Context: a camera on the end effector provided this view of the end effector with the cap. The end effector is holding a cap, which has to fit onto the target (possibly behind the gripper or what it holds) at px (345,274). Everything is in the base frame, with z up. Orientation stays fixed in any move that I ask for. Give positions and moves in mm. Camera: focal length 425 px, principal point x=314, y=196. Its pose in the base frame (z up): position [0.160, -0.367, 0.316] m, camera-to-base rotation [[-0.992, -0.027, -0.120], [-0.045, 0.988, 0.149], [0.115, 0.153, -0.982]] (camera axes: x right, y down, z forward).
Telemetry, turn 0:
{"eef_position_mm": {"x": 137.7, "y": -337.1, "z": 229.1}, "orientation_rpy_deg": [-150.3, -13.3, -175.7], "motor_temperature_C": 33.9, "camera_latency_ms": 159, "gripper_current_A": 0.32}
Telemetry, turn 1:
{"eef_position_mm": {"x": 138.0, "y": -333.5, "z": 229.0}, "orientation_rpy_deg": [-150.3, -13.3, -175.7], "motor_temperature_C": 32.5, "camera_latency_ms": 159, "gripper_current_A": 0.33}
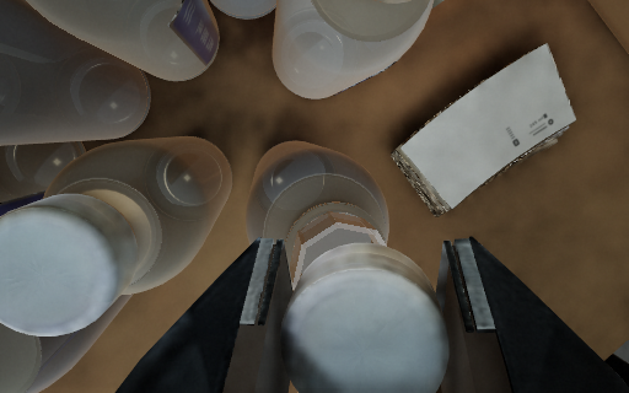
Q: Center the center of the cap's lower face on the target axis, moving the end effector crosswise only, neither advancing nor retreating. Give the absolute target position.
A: {"x": 140.0, "y": -337.8, "z": 229.0}

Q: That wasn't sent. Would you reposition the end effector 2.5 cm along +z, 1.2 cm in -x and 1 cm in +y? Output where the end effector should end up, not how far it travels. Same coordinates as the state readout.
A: {"x": 126.0, "y": -323.5, "z": 254.0}
